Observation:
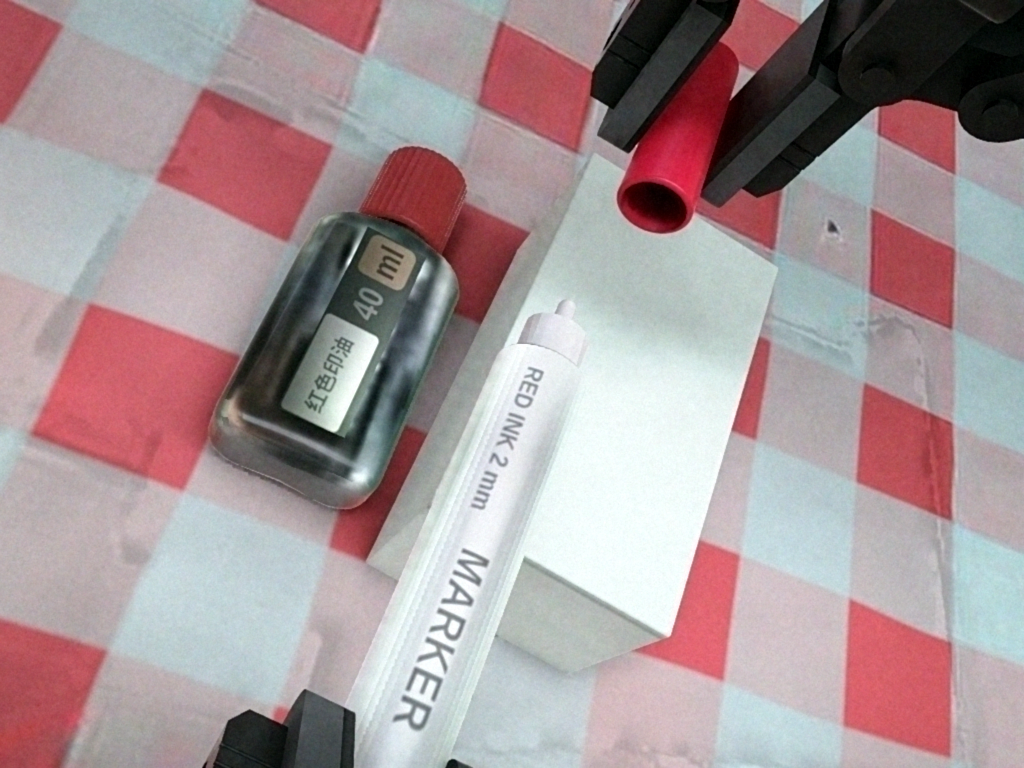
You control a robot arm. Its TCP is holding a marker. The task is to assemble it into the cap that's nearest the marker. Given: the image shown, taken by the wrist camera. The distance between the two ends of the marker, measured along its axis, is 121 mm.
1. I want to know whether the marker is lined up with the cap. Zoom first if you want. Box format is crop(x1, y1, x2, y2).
crop(330, 0, 830, 500)
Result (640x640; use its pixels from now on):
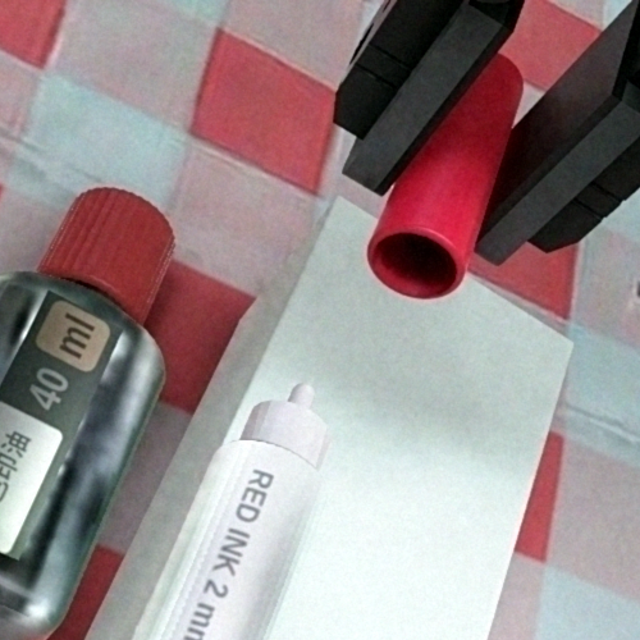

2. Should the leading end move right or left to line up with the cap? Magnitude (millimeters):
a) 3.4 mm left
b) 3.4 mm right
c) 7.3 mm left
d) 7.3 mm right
d

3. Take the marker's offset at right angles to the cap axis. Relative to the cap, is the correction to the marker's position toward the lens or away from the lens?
Away from the lens

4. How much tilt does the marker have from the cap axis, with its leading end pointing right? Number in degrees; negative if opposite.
0

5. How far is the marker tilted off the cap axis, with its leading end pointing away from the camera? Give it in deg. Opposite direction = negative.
-1

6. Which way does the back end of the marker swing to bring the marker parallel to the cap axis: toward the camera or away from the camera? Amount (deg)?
Toward, 1°
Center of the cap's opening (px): (414, 265)
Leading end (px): (307, 385)
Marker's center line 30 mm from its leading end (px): (227, 582)
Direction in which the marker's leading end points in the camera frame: [0.33, -0.79, 0.51]
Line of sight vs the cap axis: 47°
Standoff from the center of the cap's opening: 27.1 mm
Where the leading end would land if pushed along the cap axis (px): (368, 237)
